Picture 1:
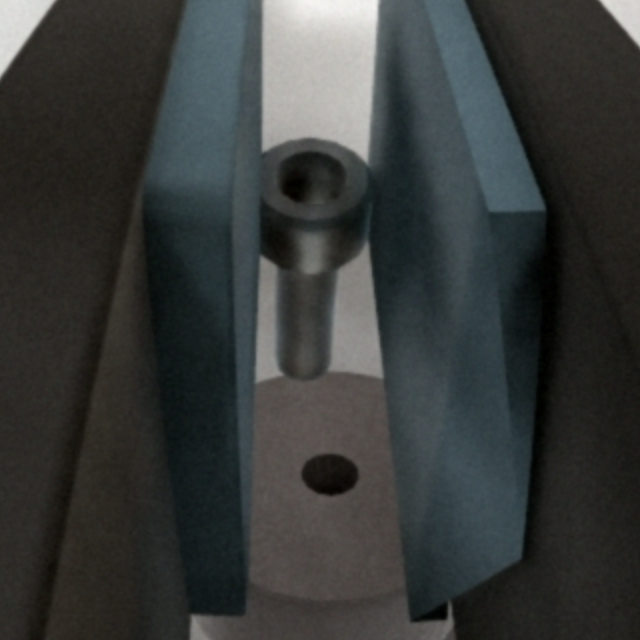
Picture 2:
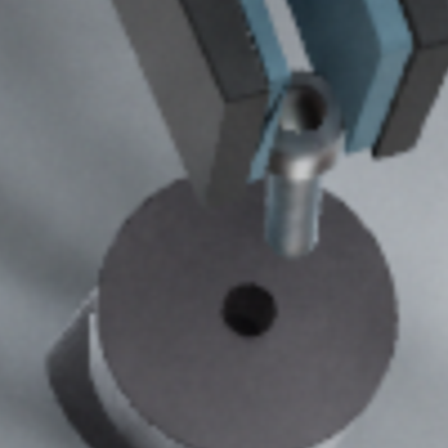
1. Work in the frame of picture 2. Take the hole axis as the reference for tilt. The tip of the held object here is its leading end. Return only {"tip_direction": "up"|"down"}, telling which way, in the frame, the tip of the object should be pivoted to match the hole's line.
{"tip_direction": "up"}
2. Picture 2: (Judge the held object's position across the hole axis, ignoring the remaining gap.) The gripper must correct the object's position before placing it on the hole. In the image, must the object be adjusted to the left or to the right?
To the left
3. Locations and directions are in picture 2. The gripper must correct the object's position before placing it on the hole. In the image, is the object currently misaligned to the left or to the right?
To the right
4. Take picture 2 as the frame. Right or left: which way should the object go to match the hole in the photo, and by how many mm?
Left, 2.3 mm
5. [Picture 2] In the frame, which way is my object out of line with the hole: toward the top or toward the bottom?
top
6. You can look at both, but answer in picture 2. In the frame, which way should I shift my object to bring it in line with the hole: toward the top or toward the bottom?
bottom
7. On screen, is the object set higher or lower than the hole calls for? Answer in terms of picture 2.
higher
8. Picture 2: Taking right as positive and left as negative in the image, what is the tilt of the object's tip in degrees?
5.4°
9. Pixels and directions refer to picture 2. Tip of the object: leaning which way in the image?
Right
